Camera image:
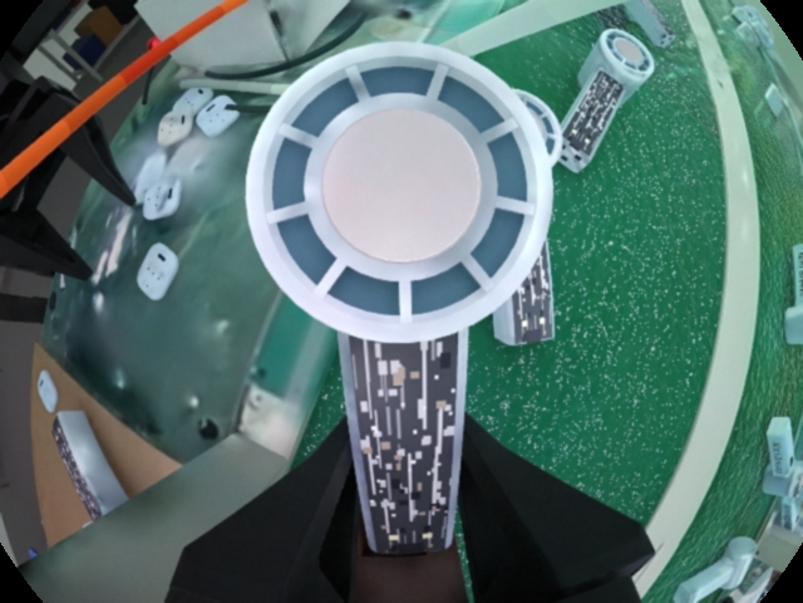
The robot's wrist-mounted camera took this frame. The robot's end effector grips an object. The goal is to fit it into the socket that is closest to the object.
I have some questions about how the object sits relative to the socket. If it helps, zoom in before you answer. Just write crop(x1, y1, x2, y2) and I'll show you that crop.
crop(160, 123, 640, 603)
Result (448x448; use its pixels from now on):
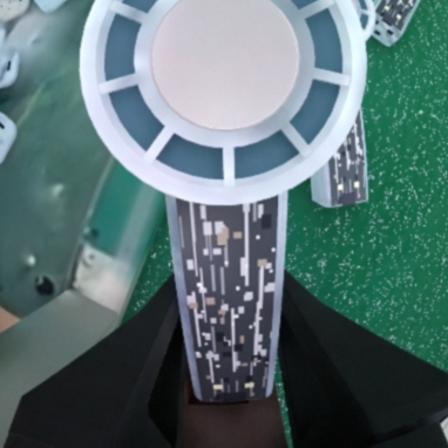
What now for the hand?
Shift the object 6.6 mm to the left and 1.8 mm further from the camera. Then slide it straight in.
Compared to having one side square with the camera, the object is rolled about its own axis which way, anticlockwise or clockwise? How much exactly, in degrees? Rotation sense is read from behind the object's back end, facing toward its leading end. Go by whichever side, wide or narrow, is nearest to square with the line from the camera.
1.2° anticlockwise
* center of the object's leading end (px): (232, 373)
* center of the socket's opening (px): (216, 376)
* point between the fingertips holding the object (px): (228, 278)
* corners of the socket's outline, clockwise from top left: (182, 350), (250, 349), (258, 403), (176, 404)
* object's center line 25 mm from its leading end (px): (230, 335)
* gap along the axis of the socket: 4.5 mm
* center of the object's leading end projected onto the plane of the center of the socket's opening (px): (232, 379)
